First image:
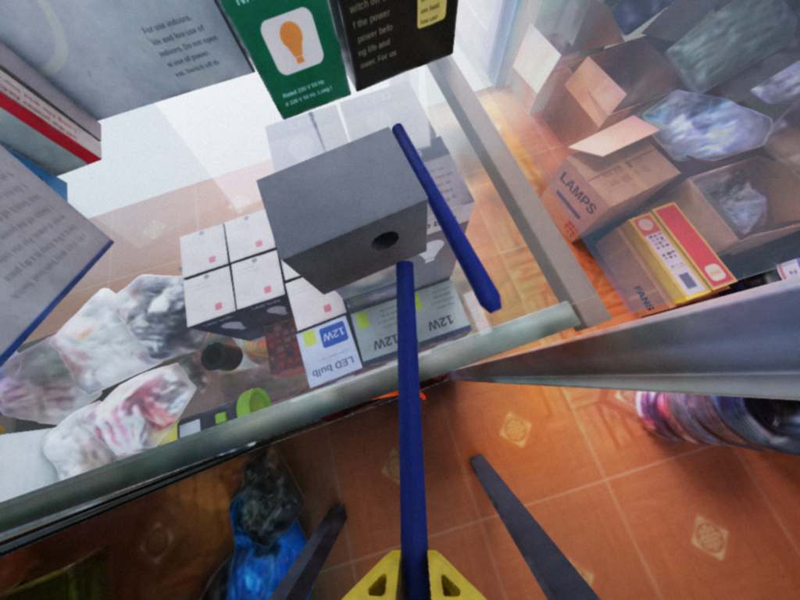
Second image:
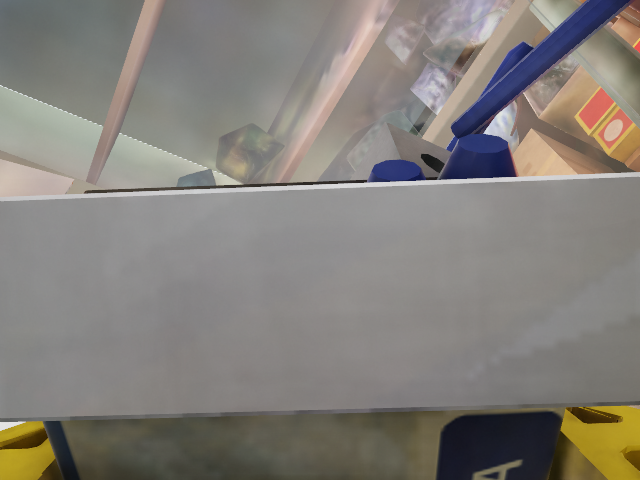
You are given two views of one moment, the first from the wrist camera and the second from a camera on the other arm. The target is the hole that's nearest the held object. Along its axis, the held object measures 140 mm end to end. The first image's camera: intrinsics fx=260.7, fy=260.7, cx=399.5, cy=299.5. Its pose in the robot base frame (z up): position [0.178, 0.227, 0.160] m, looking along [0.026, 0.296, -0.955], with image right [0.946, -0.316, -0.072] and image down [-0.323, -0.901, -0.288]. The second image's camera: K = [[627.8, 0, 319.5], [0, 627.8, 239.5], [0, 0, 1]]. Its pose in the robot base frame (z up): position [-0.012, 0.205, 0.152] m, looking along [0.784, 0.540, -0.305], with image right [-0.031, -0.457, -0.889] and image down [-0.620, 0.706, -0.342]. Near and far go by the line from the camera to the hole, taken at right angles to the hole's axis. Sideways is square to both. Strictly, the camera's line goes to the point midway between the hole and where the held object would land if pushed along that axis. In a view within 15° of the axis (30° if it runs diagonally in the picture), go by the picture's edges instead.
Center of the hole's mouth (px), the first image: (385, 241)
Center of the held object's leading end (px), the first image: (404, 263)
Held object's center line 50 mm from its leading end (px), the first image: (408, 378)
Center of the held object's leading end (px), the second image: (459, 131)
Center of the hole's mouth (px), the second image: (436, 164)
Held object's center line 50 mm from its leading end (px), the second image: (570, 34)
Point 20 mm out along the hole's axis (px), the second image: (467, 118)
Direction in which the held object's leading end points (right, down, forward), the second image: [-0.52, 0.46, 0.72]
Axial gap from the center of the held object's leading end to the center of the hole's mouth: 13.3 mm
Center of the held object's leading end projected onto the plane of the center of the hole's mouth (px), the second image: (438, 161)
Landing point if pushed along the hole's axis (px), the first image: (393, 240)
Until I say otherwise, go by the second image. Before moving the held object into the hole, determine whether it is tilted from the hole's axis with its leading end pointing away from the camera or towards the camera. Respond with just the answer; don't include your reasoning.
Away
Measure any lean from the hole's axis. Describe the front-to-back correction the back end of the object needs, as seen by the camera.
Leaning away from the camera
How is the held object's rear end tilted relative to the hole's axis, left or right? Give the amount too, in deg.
Right, 13°
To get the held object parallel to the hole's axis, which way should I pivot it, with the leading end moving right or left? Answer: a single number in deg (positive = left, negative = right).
-13
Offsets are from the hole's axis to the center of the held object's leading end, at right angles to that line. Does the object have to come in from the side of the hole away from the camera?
Yes
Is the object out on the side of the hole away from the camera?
Yes
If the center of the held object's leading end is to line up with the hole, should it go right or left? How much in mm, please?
Left, 0.1 mm
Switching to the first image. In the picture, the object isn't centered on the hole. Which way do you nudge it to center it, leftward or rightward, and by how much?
Leftward, 3.8 mm
